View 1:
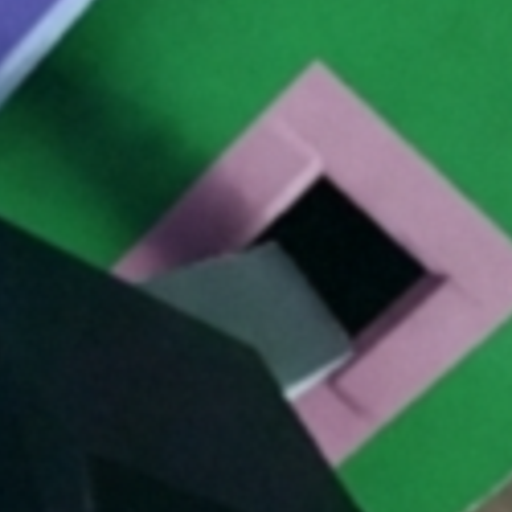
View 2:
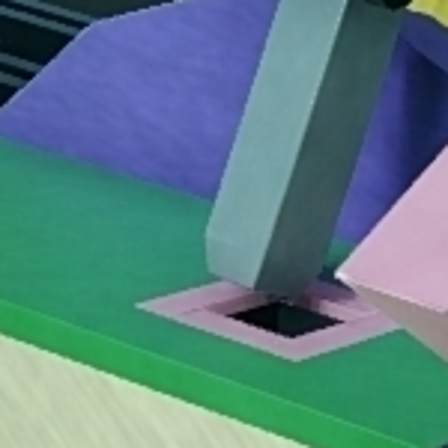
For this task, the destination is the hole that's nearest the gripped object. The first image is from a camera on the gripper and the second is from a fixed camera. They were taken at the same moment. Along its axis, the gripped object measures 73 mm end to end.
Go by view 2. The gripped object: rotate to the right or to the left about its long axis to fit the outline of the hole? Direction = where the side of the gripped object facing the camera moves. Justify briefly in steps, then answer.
Across its leading end, its midline runs from (226, 276) to (278, 297)
Matched to the hole, that would run from (224, 276) to (280, 297)
So it's rolled about 5° to the left
Final answer: right
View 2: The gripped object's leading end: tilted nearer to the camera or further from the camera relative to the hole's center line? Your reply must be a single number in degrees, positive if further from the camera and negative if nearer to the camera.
-13
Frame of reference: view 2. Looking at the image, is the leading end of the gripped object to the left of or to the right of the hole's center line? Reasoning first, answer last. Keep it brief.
Leading end at (252, 287), hole at (285, 311)
Gap along the axis ≈ 1.7 mm
Pushed straight in, it lands at (251, 301)
Its miss has a component of 34.5 px to the left
Scale that way ≈ 8.95 px/mm
Offset = 34.5 / 8.95 = 3.9 mm
Final answer: left
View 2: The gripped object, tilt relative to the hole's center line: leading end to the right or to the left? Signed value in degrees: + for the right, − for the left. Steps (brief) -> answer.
Leading end at (252, 287)
30 mm back along its center line: (334, 33)
If it were straight, that would be at (268, 26)
The difference has a component of 65.9 px to the right
At about 9.08 px/mm, that's 65.9 / 9.08 = 7.3 mm
Its back end leans asin(7.3 / 30) = 14° that way, so its leading end points to the left
Final answer: -14
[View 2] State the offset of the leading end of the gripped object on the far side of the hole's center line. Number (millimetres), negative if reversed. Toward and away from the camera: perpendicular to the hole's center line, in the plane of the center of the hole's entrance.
+2.8
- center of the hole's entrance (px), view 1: (324, 275)
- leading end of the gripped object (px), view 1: (282, 326)
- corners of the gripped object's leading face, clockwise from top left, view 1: (210, 313), (291, 249), (358, 340), (274, 402)
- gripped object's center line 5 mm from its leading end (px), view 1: (260, 336)
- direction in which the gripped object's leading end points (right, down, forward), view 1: [0.39, -0.06, 0.92]
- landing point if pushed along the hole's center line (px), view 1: (286, 317)
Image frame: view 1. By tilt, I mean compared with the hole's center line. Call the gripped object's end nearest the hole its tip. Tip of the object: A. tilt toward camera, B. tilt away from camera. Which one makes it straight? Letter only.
A
